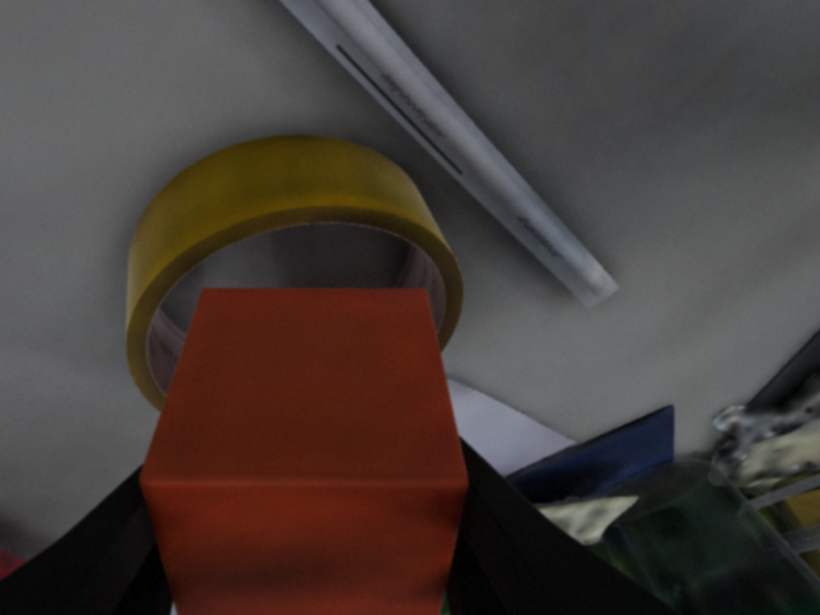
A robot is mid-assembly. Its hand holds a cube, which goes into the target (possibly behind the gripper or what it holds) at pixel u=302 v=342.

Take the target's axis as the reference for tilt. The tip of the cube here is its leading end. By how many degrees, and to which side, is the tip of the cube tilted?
10.8° to the right

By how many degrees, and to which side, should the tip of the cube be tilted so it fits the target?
10.8° to the left

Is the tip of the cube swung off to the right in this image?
Yes.

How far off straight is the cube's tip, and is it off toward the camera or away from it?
10.7°, away from the camera

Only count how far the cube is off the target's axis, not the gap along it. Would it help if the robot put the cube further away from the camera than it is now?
Yes

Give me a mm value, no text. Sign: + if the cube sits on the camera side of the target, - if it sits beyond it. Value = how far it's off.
3

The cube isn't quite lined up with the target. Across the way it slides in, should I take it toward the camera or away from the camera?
away

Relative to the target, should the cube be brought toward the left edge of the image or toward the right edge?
It should be brought toward the left edge.

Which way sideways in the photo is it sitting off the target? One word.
right

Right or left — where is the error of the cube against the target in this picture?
Right
